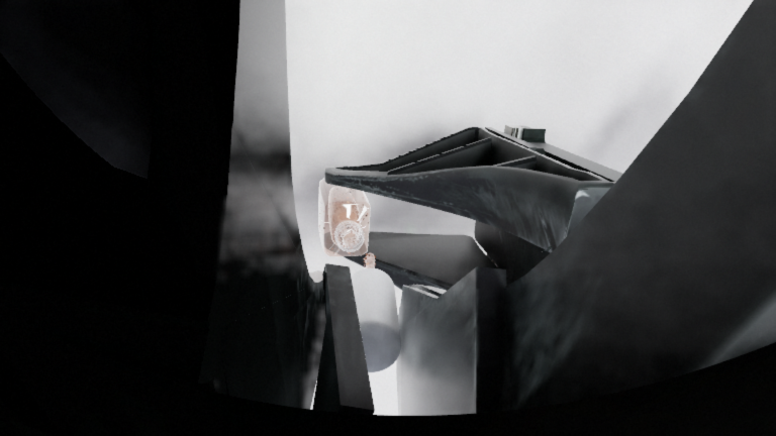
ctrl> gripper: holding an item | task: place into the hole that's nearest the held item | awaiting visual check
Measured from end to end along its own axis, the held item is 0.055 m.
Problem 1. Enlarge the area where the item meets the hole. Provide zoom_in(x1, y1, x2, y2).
zoom_in(320, 190, 440, 310)
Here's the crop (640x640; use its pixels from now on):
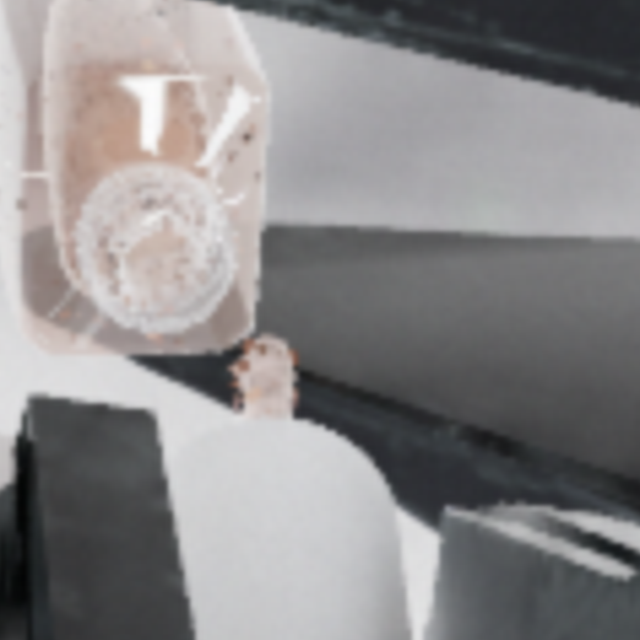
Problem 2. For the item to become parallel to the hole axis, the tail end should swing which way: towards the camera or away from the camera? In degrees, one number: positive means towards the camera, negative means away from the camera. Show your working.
Leading end at (264, 359)
30 mm back along its center line: (266, 582)
If it were straight, that would be at (354, 593)
The difference has a component of 35.5 px towards the camera
At about 15.52 px/mm, that's 35.5 / 15.52 = 2.3 mm
Its tail end leans asin(2.3 / 30) = 4° that way, so its leading end points away from the camera
Final answer: -4
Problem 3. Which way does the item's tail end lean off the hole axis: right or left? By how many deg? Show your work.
Leading end at (264, 359)
30 mm back along its center line: (266, 582)
If it were straight, that would be at (354, 593)
The difference has a component of 79.9 px left
At about 18.42 px/mm, that's 79.9 / 18.42 = 4.3 mm
Its tail end leans asin(4.3 / 30) = 8° that way, so its leading end points right
Final answer: left, 8°
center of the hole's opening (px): (163, 271)
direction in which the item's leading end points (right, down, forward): [-0.04, -0.32, 0.95]
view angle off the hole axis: 24°
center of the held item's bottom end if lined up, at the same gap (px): (203, 396)
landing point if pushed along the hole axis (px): (218, 238)
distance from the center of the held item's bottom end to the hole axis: 4.8 mm
